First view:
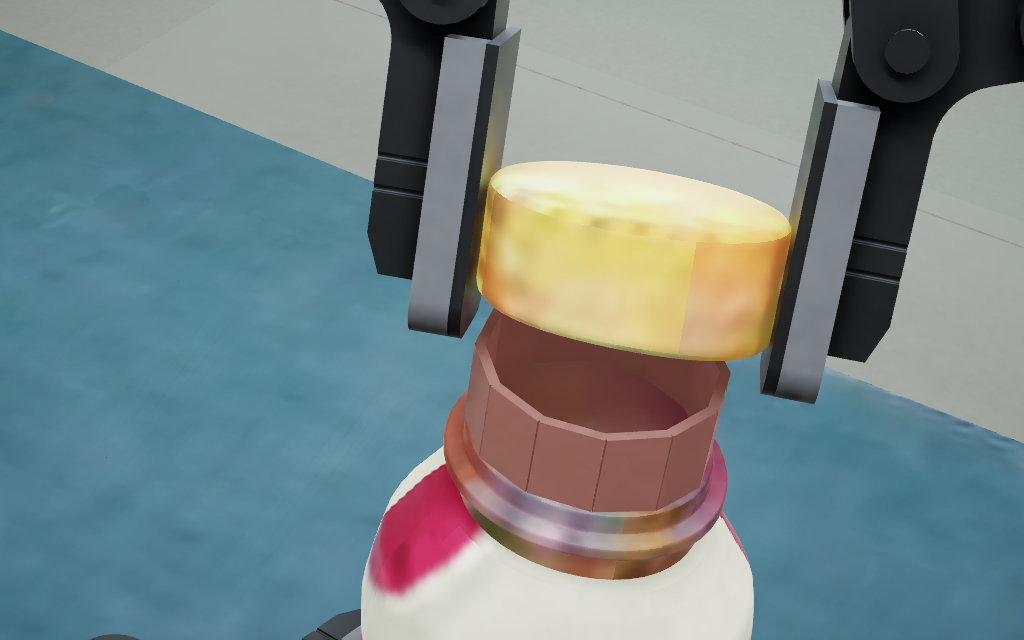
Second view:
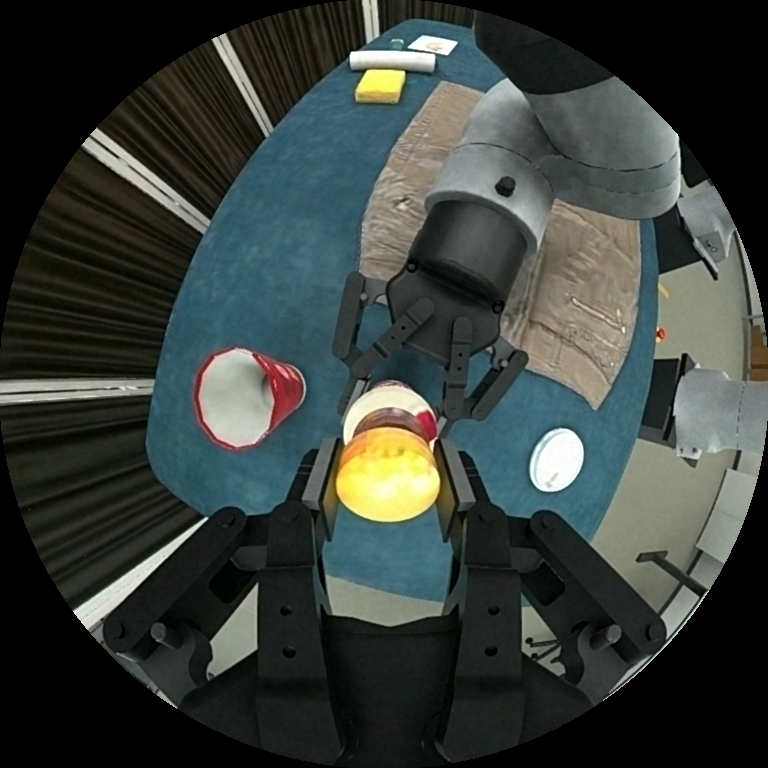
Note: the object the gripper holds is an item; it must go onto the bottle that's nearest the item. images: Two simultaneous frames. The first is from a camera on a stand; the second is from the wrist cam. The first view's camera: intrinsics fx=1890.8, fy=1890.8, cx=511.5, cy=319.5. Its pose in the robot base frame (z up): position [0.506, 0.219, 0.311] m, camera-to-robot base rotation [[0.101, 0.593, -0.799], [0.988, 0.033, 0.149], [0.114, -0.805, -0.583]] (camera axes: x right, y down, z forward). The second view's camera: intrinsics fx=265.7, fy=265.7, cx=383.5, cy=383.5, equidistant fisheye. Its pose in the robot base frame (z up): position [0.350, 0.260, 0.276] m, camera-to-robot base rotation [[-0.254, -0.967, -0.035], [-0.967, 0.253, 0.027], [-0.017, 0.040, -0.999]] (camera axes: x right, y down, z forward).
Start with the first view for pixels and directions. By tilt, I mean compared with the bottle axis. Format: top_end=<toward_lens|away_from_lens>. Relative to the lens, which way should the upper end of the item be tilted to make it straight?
top_end=toward_lens
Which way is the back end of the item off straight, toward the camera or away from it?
Away from the camera, by 18.4°.
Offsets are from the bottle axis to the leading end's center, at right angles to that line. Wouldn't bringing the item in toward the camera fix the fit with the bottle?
Yes
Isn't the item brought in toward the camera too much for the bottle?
No
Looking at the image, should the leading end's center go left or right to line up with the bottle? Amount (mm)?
Left, 1.7 mm
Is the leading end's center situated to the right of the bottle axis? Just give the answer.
Yes
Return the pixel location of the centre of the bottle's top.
(603, 357)
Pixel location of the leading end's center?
(624, 316)
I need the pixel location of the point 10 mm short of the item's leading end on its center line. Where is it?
(637, 242)
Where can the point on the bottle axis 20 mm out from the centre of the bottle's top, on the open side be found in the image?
(626, 228)
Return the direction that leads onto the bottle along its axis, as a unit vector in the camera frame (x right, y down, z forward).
[-0.11, 0.80, 0.58]
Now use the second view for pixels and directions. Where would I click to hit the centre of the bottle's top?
(390, 456)
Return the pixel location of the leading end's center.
(386, 464)
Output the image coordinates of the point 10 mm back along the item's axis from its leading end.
(386, 480)
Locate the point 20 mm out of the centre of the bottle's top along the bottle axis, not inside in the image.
(391, 473)
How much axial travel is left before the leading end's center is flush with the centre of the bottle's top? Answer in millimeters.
5.6 mm
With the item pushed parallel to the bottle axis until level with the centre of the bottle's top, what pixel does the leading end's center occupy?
(386, 460)
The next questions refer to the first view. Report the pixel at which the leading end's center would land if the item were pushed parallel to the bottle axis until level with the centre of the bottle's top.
(618, 351)
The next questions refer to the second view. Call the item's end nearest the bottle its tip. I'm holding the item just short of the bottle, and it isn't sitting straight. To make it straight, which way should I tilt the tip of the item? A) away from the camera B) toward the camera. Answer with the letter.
A
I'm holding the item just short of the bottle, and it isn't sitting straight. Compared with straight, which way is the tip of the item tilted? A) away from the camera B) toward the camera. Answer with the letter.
B
